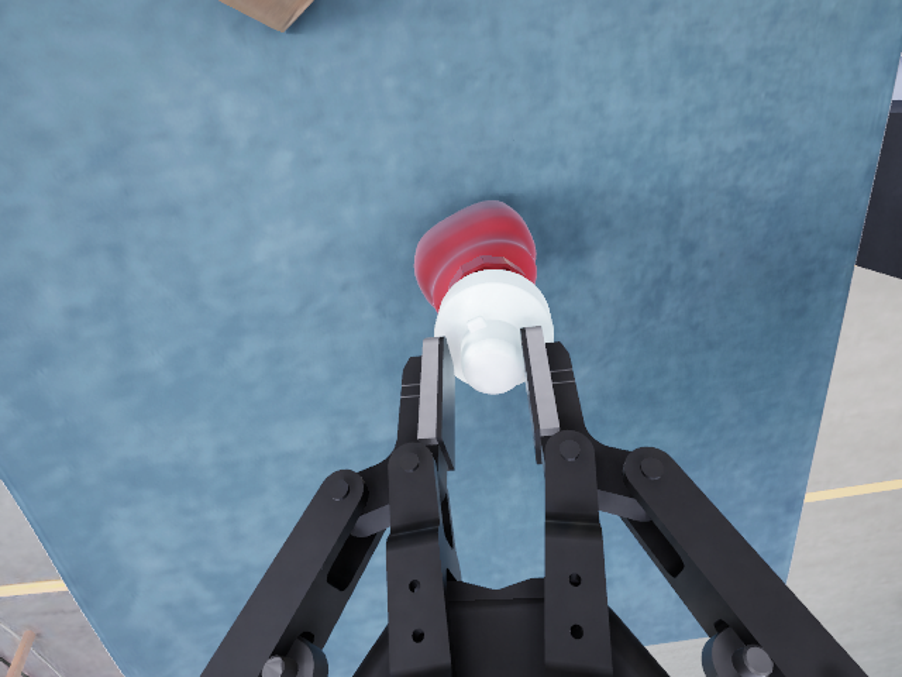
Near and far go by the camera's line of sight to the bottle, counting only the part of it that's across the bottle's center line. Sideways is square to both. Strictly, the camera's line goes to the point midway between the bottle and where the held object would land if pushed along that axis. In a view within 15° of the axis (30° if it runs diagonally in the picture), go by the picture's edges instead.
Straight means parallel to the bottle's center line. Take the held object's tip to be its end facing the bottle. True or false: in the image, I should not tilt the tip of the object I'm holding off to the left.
False
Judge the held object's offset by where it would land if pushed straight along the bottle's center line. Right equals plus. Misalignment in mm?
-2 mm
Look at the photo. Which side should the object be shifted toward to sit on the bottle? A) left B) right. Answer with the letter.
B
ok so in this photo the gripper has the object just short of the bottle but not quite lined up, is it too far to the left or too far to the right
too far to the left
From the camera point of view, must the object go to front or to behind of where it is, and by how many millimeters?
To behind, 1 mm
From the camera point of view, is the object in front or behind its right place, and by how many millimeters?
In front, 1 mm
